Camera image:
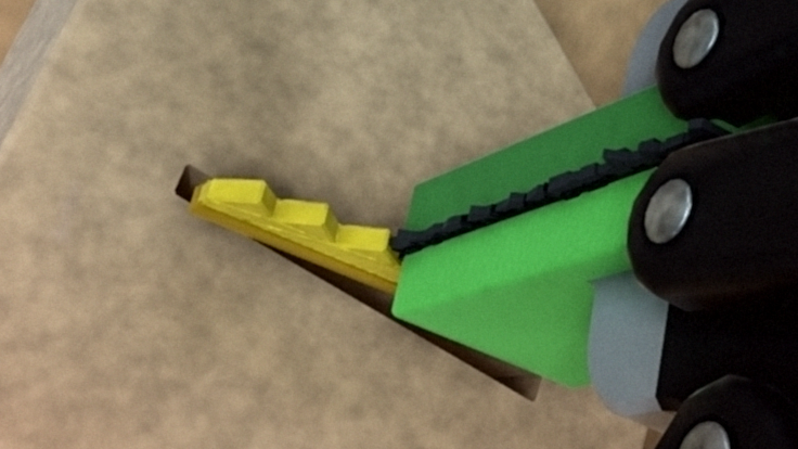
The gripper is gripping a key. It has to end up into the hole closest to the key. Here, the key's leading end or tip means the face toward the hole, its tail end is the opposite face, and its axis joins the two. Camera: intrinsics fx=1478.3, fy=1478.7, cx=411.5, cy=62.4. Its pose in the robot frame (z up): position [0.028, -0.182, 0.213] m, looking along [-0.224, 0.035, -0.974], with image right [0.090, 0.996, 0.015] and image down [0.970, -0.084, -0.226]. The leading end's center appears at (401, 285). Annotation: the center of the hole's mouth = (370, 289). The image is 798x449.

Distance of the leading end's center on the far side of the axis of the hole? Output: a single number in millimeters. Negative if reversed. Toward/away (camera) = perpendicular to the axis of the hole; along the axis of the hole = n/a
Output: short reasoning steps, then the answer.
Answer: Leading end at (401, 285), hole at (370, 289)
Gap along the axis ≈ 6.7 mm
Pushed straight in, it lands at (367, 292)
Its miss has a component of 3.3 px toward the camera
Scale that way ≈ 7.62 px/mm
Offset = 3.3 / 7.62 = 0.4 mm
Final answer: -0.4

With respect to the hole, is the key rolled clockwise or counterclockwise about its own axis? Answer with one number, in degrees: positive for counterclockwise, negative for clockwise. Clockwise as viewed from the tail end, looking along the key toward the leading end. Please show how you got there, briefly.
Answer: Across its leading end, its midline runs from (398, 298) to (404, 271)
Matched to the hole, that would run from (397, 297) to (406, 272)
So it's rolled about 6° counterclockwise
Final answer: 6

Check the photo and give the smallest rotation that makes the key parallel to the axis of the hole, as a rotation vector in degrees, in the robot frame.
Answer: [-4, 3, -2]

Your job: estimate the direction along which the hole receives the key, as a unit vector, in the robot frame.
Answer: [0.00, -0.56, -0.83]

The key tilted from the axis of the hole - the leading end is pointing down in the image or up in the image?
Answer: Down

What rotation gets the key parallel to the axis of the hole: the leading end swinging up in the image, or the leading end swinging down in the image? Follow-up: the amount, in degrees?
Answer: 4° up

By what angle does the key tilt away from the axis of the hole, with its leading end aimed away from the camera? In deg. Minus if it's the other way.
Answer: 3

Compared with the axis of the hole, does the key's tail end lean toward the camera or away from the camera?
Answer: Toward
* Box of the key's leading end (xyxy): [186, 185, 590, 374]
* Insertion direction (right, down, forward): [-0.57, 0.23, 0.79]
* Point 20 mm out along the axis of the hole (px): (480, 266)
